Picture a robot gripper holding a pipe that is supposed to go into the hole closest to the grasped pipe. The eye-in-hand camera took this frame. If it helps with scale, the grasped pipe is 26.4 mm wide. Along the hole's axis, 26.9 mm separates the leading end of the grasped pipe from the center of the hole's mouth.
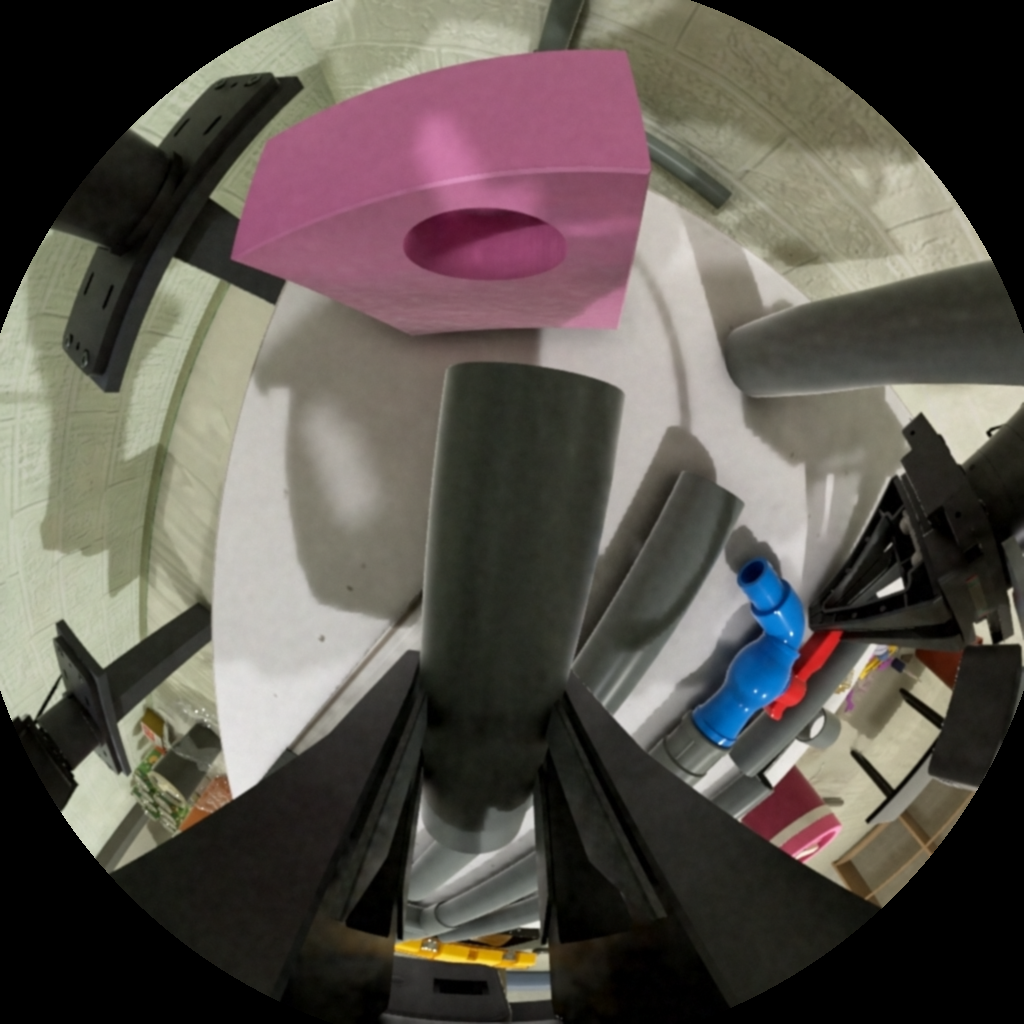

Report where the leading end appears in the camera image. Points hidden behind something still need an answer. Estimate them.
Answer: (536, 381)
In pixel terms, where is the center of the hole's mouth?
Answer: (485, 250)
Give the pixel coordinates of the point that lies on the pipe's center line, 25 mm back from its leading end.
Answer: (512, 544)
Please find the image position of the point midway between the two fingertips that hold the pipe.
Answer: (486, 684)
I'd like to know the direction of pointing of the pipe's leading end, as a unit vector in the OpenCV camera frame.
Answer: [0.14, -0.97, -0.22]
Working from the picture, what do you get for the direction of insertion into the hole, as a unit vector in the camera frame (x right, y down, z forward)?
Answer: [0.03, -0.98, -0.21]
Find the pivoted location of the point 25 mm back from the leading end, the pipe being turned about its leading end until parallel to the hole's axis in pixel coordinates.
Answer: (530, 545)
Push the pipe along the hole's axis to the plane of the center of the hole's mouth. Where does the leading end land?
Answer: (539, 224)
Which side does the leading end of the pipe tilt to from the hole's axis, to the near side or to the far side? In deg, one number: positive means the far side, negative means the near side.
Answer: -1
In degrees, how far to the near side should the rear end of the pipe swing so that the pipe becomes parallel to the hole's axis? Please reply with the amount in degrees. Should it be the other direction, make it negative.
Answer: 1
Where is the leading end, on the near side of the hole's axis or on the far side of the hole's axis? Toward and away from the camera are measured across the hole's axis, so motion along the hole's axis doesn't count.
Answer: near side
